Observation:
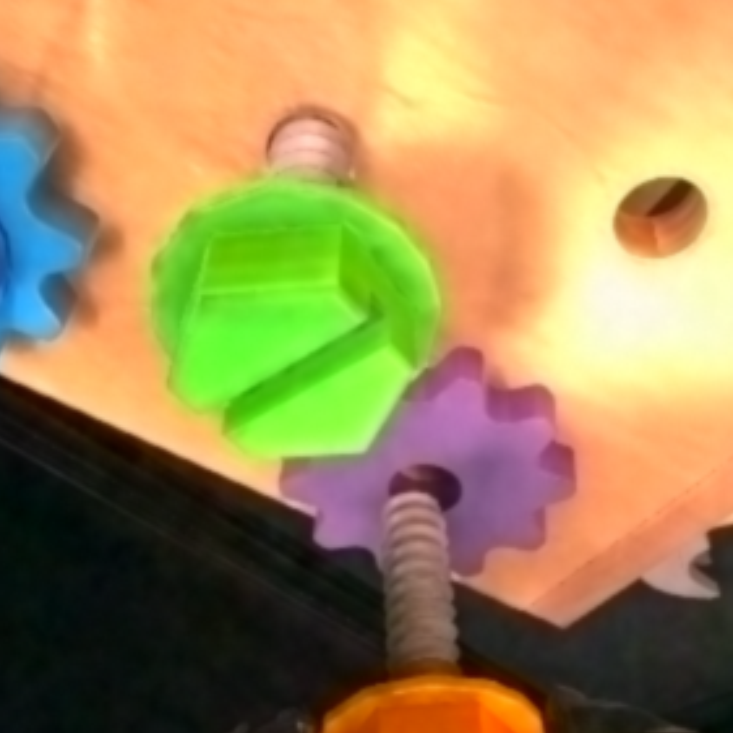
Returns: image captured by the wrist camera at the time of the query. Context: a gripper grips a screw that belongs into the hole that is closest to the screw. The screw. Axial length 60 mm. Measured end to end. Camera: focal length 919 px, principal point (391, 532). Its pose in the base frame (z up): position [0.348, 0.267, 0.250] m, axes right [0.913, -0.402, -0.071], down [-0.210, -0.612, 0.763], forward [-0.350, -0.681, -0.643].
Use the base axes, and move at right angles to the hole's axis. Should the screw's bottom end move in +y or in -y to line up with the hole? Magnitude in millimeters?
+y, 2.1 mm
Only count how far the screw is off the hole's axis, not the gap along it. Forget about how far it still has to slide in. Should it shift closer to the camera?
Yes
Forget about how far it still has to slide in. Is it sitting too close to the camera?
No
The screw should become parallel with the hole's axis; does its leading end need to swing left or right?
right
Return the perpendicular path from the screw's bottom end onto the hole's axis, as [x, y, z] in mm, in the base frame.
[3.7, 2.1, 0.0]
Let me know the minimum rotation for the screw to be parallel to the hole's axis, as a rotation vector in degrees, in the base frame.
[0, -7, 0]
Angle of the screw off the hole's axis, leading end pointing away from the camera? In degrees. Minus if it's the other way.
3
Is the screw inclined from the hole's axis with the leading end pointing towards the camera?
no
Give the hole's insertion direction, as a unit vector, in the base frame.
[0.00, 0.00, -1.00]
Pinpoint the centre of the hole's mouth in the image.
(425, 490)
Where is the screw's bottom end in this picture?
(410, 510)
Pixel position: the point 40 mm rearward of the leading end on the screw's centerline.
(424, 697)
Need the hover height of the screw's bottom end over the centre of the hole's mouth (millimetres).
2.0 mm
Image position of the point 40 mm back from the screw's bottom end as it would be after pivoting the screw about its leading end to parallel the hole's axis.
(395, 702)
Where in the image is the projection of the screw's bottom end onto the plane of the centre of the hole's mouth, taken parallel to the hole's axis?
(410, 502)
